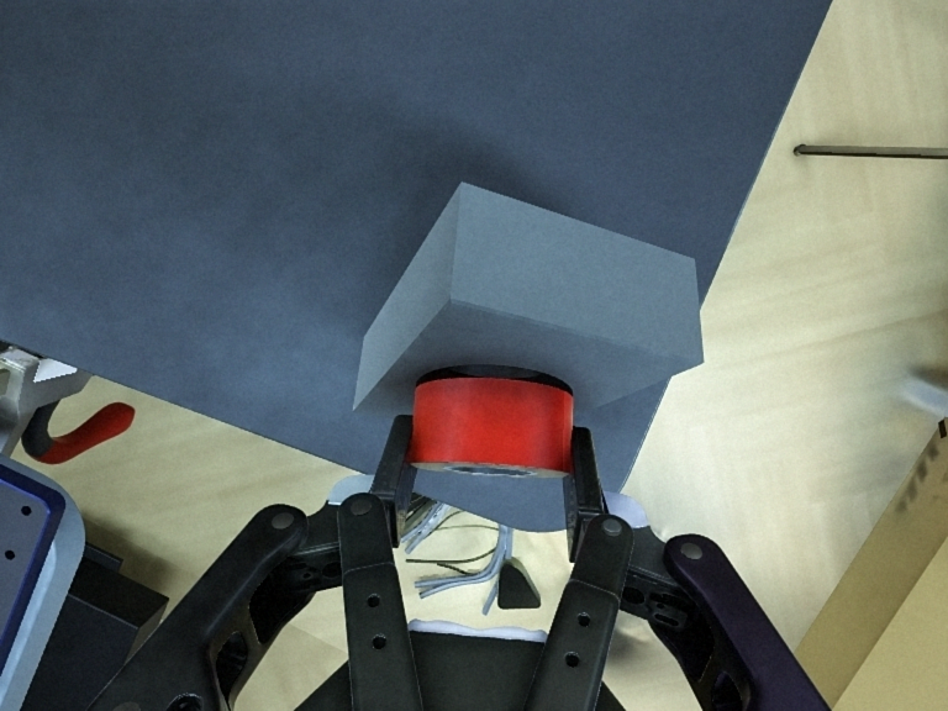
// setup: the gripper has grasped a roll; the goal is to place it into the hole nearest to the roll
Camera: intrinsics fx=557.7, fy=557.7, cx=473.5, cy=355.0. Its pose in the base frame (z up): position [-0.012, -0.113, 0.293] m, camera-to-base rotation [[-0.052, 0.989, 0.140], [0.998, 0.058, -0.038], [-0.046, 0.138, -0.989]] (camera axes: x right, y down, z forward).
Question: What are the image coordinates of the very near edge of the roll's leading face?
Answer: (494, 377)

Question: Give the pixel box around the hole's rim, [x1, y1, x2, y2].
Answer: [415, 364, 573, 414]

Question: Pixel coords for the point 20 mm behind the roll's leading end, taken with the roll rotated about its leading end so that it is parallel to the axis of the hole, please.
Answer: (490, 455)

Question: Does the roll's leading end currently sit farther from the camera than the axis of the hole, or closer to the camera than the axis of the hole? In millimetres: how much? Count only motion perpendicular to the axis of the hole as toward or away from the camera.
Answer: closer, 5.2 mm

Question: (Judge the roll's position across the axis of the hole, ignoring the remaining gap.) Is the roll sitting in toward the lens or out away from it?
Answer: in

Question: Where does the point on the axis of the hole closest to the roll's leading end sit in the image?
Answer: (493, 400)

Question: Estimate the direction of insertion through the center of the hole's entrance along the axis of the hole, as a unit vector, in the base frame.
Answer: [-0.87, 0.00, -0.50]

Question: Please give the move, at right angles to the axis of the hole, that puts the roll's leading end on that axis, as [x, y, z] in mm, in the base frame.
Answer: [2.6, 0.0, -4.5]

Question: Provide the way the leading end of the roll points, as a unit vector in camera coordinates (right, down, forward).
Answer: [0.06, -0.96, 0.27]

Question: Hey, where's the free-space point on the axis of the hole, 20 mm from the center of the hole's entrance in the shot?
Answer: (490, 450)

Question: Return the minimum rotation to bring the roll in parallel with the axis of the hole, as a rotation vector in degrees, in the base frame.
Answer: [0, -6, 0]

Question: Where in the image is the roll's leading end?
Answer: (493, 395)

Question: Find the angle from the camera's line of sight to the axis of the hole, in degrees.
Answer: 72 degrees

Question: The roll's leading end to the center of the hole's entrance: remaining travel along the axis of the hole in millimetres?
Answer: 2.7 mm

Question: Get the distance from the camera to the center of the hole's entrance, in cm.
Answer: 19.0 cm

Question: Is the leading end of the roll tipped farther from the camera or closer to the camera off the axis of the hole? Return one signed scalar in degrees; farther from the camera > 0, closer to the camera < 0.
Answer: -6

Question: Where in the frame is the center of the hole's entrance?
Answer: (493, 392)
